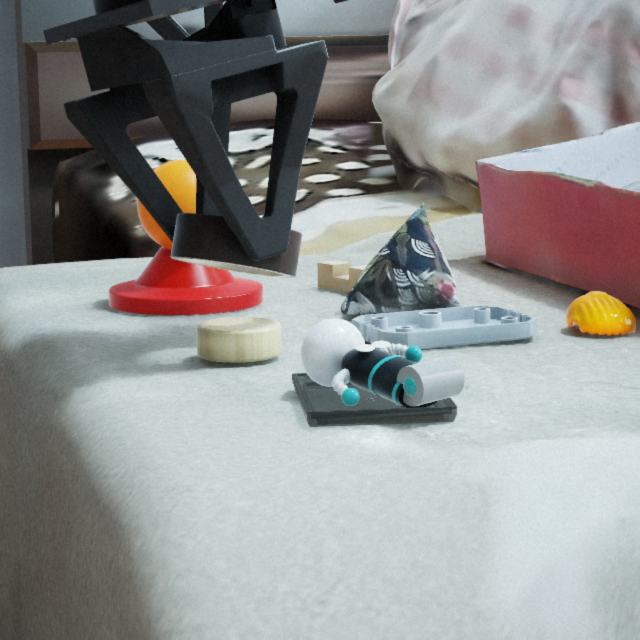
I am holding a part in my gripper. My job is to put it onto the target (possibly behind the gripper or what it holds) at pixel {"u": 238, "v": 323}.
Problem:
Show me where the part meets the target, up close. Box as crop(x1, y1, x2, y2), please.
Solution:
crop(130, 160, 330, 360)
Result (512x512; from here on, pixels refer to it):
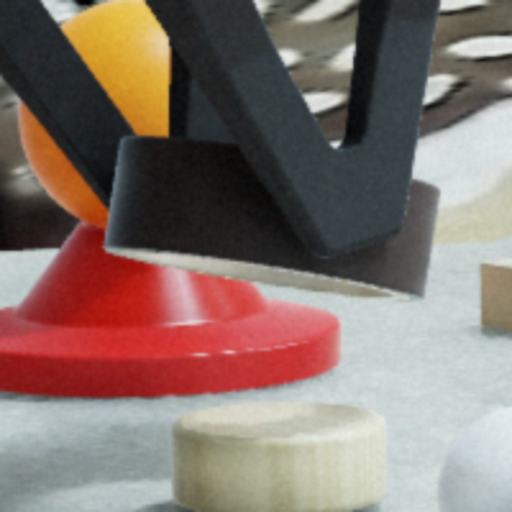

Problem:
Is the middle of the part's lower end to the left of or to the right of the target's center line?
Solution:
left

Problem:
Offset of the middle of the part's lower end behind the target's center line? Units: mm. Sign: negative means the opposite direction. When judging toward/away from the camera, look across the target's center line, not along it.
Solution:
+8.7

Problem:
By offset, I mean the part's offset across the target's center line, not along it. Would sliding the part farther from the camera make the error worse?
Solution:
Yes

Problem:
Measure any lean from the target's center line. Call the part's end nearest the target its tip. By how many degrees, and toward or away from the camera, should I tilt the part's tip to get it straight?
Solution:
11.8 degrees, away from the camera.

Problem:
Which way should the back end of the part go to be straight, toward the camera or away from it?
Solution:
Toward the camera, by 11.8°.

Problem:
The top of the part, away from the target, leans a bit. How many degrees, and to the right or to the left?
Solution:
10.4° to the right
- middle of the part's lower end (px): x=263, y=275
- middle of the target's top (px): x=278, y=419
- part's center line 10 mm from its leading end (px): x=274, y=210
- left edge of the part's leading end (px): x=103, y=250
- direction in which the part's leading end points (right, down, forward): [-0.15, 0.99, -0.04]
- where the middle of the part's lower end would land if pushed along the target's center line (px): x=267, y=409
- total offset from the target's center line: 8.8 mm
